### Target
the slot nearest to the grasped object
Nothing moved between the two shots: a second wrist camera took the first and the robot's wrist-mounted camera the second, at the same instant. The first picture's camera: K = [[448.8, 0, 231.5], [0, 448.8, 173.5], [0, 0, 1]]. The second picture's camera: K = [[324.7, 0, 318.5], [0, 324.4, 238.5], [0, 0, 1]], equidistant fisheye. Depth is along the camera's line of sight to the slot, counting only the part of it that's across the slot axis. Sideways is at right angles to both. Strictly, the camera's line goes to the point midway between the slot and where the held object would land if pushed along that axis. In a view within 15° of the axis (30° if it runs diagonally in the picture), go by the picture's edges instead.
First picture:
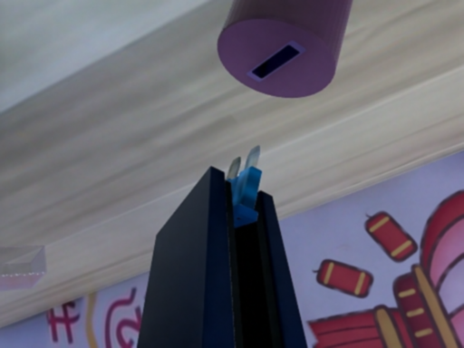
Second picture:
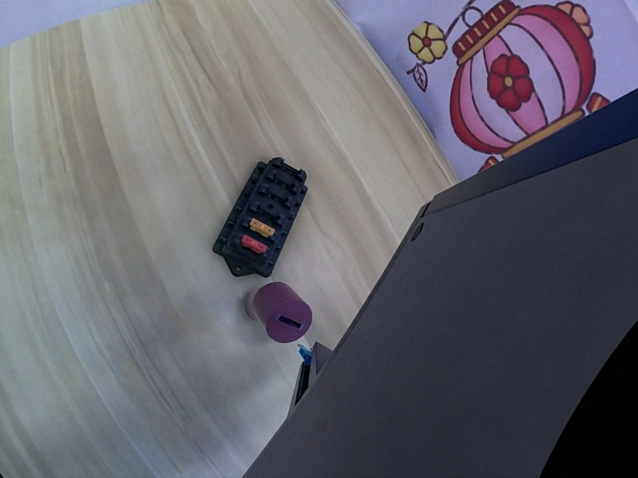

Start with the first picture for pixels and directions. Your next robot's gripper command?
Tilt the grasped object's back end 2.3° further from the camera, pivoting on its leading end. Roll it 2.7° clockwise, as seen from its back end. Shift the grasped object 2.5 mm further from the camera. Then push it straight in.
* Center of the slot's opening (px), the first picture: [274, 62]
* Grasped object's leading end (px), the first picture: [245, 153]
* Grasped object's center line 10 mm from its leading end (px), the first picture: [235, 189]
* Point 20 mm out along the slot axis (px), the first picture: [255, 123]
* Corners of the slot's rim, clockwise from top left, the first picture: [250, 72], [288, 44], [300, 52], [261, 78]
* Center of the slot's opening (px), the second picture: [290, 322]
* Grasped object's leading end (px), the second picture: [306, 347]
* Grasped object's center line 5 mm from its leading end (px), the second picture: [309, 351]
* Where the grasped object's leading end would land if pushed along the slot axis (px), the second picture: [286, 322]
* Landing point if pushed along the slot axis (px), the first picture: [275, 57]
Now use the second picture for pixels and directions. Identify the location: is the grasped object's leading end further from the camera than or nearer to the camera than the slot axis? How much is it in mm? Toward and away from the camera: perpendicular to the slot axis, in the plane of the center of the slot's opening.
Nearer, 1.6 mm
